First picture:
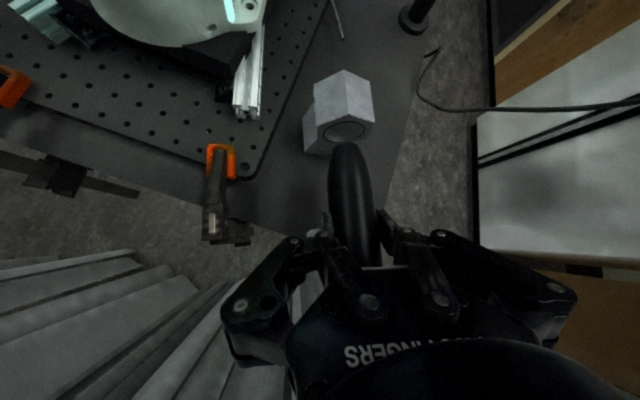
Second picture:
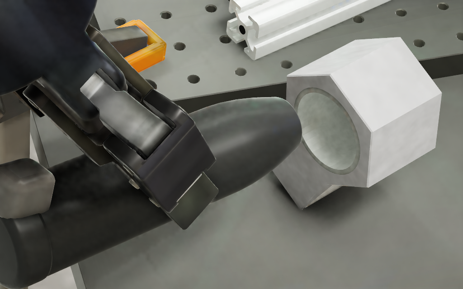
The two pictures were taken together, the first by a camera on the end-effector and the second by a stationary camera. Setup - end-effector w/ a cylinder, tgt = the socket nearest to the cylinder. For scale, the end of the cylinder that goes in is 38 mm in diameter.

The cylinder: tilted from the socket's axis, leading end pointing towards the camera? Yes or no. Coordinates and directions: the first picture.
no
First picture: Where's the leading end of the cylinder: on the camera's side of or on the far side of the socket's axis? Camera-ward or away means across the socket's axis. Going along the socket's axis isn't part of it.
camera's side
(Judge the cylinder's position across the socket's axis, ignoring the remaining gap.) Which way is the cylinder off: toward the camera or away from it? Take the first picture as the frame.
Toward the camera, 15 mm.
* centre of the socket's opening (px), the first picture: (343, 133)
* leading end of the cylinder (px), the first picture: (345, 148)
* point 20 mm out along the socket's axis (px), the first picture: (345, 151)
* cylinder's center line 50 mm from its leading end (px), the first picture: (350, 200)
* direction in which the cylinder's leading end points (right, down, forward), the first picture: [-0.06, -0.96, 0.27]
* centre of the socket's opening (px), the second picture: (326, 131)
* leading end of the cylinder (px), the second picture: (285, 123)
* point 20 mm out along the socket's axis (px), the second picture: (294, 149)
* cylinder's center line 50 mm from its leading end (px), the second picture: (197, 159)
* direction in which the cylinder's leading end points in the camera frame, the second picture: [0.76, -0.32, 0.56]
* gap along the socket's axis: 2.3 cm
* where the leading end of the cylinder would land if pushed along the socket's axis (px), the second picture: (323, 102)
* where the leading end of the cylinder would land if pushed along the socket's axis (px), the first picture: (342, 125)
